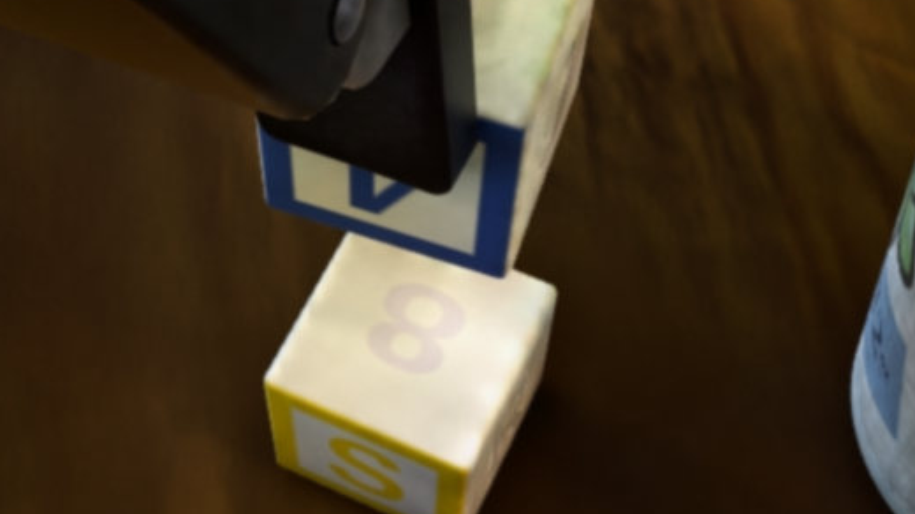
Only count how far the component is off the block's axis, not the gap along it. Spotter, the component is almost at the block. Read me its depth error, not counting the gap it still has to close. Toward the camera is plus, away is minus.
-11 mm

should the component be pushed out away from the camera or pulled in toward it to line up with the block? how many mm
pulled in toward the camera, 11 mm

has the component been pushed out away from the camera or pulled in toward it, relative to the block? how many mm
pushed out away from the camera, 11 mm

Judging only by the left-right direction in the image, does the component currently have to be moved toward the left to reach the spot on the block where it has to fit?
Yes

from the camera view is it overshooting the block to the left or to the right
to the right

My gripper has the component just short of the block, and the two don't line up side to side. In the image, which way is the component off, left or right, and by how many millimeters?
Right, 1 mm

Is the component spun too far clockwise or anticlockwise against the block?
anticlockwise

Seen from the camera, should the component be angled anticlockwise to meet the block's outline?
No
